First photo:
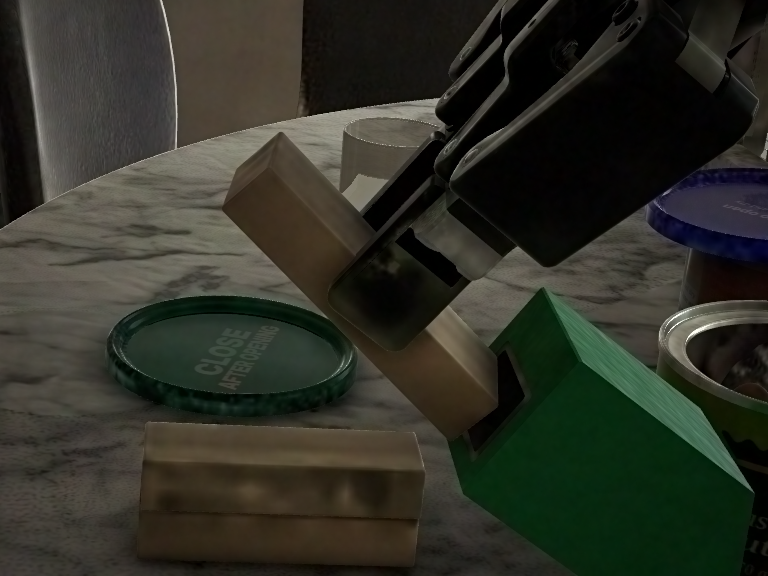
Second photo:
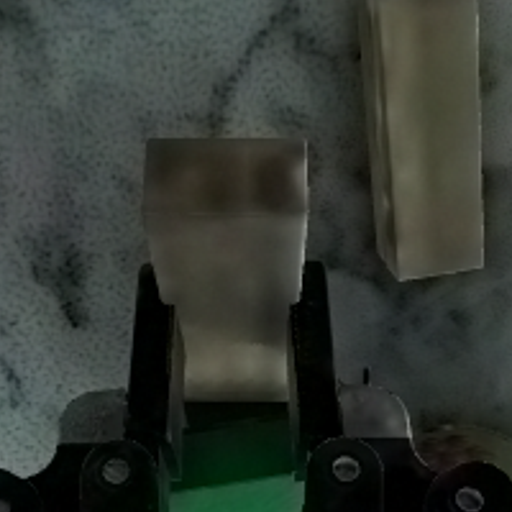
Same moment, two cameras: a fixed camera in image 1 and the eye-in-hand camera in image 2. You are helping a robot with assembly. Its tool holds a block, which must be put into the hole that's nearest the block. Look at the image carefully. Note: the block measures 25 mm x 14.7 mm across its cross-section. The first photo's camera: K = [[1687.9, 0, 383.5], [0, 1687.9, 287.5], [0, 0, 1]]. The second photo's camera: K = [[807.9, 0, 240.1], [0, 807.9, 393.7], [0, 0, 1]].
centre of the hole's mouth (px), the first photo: [490, 399]
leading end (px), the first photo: [475, 399]
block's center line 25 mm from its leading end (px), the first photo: [403, 325]
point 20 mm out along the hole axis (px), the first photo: [424, 350]
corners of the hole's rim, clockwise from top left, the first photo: [505, 348], [525, 396], [474, 452], [458, 401]
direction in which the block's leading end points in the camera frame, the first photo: [0.67, 0.69, 0.28]
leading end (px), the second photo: [237, 373]
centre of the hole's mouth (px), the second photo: [230, 388]
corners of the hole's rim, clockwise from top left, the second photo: [170, 367], [281, 349], [293, 411], [176, 429]
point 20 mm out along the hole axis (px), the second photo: [220, 342]
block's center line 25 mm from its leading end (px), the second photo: [234, 326]
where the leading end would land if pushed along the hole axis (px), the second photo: [238, 377]
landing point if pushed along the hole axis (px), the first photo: [481, 403]
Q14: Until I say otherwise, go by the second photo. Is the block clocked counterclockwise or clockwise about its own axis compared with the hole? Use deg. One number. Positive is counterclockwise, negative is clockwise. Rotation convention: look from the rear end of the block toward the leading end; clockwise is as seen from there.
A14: -8
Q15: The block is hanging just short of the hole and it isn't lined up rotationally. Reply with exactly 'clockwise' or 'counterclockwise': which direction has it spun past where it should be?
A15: clockwise
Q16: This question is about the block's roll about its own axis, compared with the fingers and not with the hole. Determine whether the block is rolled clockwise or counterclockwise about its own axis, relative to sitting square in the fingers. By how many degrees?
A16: 1 deg clockwise
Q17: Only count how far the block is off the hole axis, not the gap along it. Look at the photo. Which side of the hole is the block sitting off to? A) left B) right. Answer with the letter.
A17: B
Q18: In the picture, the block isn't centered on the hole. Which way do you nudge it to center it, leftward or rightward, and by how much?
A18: Leftward, 2.4 mm
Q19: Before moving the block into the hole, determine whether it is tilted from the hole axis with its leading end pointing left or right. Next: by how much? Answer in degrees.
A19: 3 deg left
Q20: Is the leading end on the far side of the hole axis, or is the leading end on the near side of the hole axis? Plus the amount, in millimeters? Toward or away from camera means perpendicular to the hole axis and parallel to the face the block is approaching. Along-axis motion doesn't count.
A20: 2.6 mm to the far side
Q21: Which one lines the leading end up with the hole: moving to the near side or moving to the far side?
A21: near side
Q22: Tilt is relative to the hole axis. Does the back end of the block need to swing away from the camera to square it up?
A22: Yes
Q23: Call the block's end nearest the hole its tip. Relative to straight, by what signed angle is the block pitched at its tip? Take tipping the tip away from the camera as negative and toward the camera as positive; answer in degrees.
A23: -9°
